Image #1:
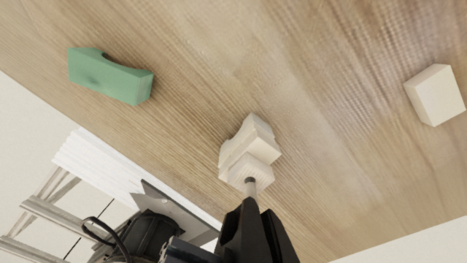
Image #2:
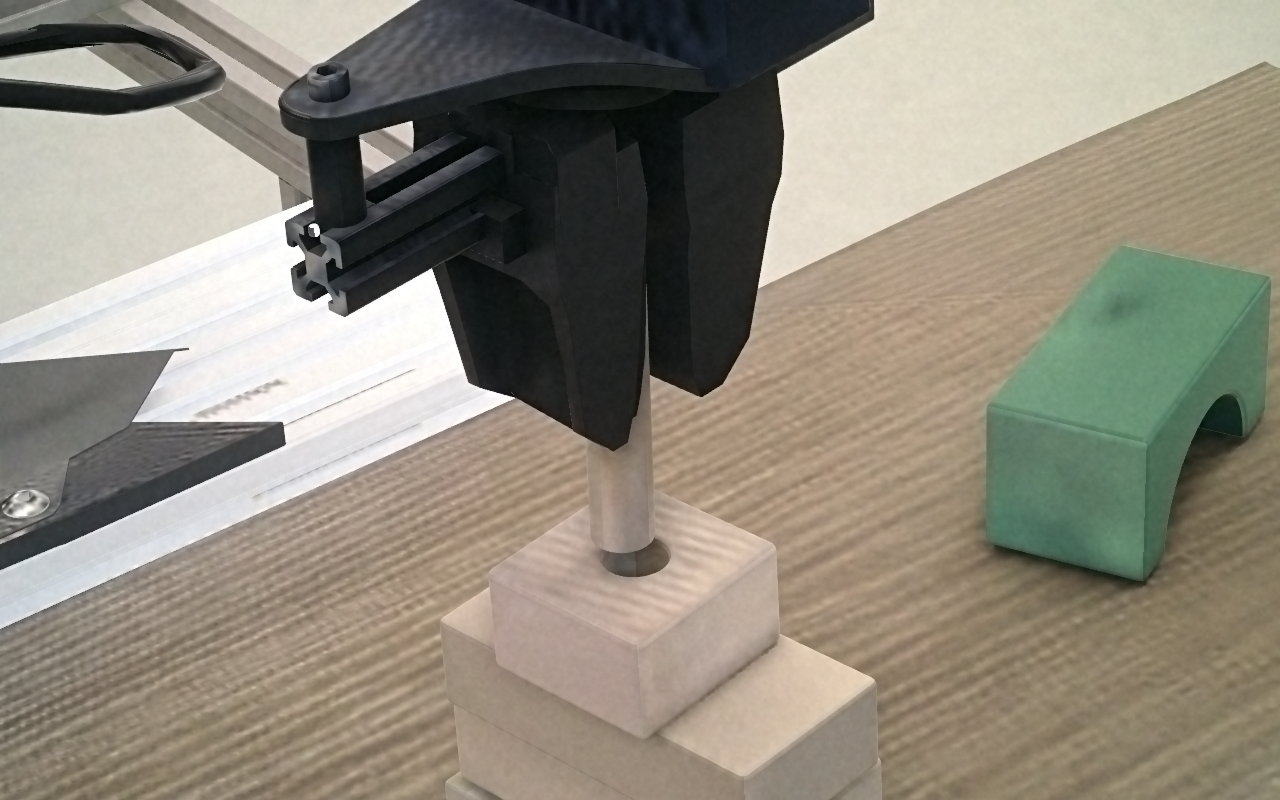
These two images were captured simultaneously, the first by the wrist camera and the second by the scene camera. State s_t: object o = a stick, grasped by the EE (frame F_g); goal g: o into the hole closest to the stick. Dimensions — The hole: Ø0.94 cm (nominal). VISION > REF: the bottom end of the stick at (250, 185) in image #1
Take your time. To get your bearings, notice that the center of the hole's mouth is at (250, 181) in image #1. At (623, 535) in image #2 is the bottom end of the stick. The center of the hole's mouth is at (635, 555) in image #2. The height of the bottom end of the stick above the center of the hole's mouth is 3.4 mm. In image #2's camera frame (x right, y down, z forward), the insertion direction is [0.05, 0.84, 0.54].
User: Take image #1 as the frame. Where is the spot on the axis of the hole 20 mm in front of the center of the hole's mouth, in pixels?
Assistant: (251, 201)
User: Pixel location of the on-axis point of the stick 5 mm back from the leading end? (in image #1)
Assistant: (250, 190)
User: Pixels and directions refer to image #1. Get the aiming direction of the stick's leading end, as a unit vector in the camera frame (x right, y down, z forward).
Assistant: [0.02, -0.45, 0.89]
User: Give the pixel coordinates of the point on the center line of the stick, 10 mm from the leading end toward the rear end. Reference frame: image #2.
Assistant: (620, 476)
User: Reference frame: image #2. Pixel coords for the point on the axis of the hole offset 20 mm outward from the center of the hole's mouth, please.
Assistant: (628, 436)
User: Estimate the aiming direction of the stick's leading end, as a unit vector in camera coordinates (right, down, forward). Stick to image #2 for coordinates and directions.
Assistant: [0.03, 0.83, 0.55]
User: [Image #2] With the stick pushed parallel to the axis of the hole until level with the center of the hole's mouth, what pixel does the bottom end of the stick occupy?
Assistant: (624, 555)
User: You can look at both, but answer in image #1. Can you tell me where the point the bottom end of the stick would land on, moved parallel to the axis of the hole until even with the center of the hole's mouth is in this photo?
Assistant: (250, 182)
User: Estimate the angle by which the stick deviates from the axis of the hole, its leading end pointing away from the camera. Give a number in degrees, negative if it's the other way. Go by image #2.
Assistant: +1
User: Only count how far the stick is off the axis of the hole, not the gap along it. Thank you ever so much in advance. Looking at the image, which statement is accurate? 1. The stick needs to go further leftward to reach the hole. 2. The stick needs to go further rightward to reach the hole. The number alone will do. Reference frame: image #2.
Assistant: 2
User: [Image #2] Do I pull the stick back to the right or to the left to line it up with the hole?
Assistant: right
